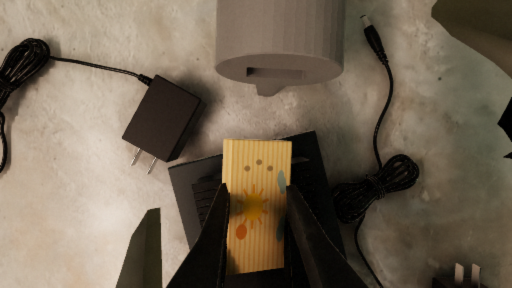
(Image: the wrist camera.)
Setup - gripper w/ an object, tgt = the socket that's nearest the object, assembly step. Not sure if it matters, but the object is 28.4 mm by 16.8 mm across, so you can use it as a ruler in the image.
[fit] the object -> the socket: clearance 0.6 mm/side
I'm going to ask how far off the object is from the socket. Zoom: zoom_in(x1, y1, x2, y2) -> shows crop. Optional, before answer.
zoom_in(140, 8, 420, 288)
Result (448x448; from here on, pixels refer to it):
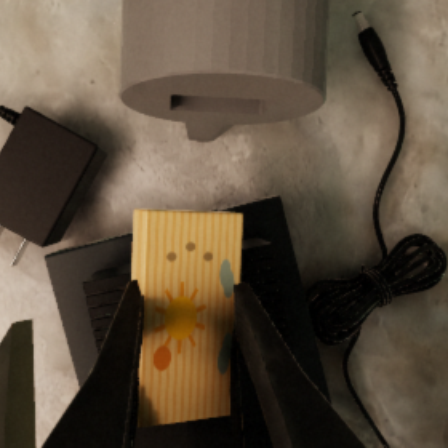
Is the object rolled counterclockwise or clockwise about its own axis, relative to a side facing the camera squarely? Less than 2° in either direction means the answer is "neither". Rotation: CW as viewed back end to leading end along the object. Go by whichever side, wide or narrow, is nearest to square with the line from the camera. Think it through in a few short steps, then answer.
Across its leading end, its midline runs from (139, 208) to (231, 212)
Square to the camera, that would run from (138, 208) to (236, 212)
So it's rolled about 19° clockwise
Answer: clockwise
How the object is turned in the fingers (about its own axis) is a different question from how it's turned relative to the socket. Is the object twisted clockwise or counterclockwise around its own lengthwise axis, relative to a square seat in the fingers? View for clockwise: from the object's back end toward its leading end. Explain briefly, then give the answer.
Across its leading end, its midline runs from (139, 208) to (231, 212)
Square in the fingers, that would run from (138, 208) to (235, 212)
So it's rolled about 14° clockwise
Answer: clockwise
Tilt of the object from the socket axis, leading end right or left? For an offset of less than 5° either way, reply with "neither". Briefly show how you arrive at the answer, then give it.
Leading end at (187, 210)
50 mm back along its center line: (180, 379)
If it were straight, that would be at (180, 379)
The difference has a component of 0.2 px left
At about 3.39 px/mm, that's 0.2 / 3.39 = 0.1 mm
Its back end leans asin(0.1 / 50) = 0° that way
Answer: neither
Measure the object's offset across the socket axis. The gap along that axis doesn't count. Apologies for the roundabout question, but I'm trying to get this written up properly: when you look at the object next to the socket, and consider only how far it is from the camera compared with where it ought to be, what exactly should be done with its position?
Move it farther from the camera
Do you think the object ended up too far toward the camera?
Yes
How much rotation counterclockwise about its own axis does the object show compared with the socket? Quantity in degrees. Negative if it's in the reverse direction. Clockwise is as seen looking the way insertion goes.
-16
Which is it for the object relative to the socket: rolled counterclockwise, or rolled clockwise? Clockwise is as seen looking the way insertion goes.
clockwise
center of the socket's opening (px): (219, 105)
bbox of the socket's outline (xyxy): [170, 94, 277, 114]
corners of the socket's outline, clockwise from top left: (170, 94), (277, 100), (262, 114), (170, 110)
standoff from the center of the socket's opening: 31.7 mm
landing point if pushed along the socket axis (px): (191, 100)
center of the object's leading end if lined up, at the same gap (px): (215, 211)
